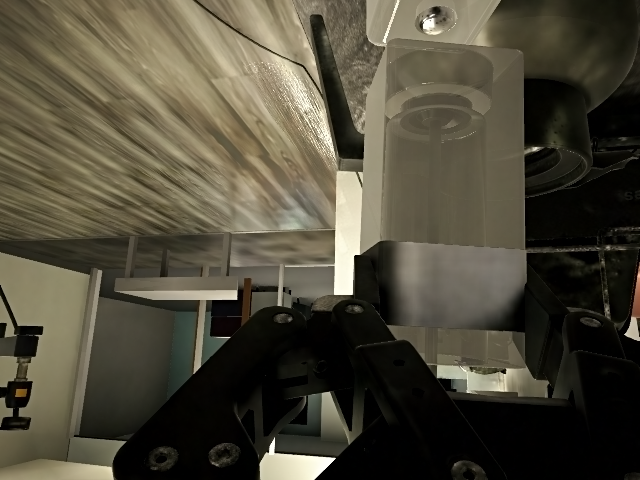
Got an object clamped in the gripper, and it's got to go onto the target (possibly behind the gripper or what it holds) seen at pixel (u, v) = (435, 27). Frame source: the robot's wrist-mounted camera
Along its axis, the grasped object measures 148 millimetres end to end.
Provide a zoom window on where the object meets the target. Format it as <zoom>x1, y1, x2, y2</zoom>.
<zoom>340, 0, 600, 260</zoom>
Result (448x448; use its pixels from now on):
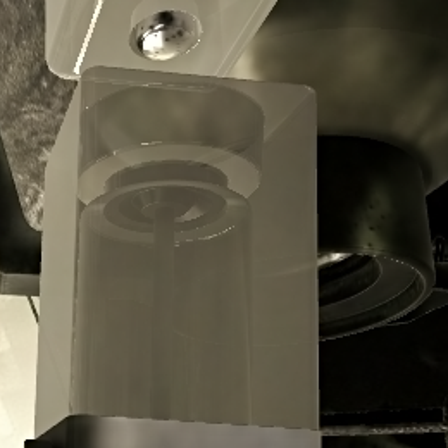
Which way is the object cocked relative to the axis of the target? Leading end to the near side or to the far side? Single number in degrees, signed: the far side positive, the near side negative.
-5
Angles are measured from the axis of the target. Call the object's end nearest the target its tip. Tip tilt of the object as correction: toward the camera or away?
As correction, the tip should be tilted 5° away from the camera.
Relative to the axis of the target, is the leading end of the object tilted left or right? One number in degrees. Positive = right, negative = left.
+3
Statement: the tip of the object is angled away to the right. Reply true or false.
true
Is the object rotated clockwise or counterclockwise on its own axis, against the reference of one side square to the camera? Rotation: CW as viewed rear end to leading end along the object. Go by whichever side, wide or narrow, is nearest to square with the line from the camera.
clockwise
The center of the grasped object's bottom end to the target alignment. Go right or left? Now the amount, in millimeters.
0.5 mm right
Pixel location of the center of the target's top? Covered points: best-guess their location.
(165, 47)
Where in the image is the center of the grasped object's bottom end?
(166, 132)
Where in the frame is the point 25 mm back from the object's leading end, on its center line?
(163, 240)
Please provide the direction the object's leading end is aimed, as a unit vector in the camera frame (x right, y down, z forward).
[0.05, -0.99, 0.15]
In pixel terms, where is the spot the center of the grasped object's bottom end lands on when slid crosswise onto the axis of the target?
(168, 133)
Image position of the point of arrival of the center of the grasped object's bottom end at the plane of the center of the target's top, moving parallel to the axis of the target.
(162, 45)
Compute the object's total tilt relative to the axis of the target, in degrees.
6
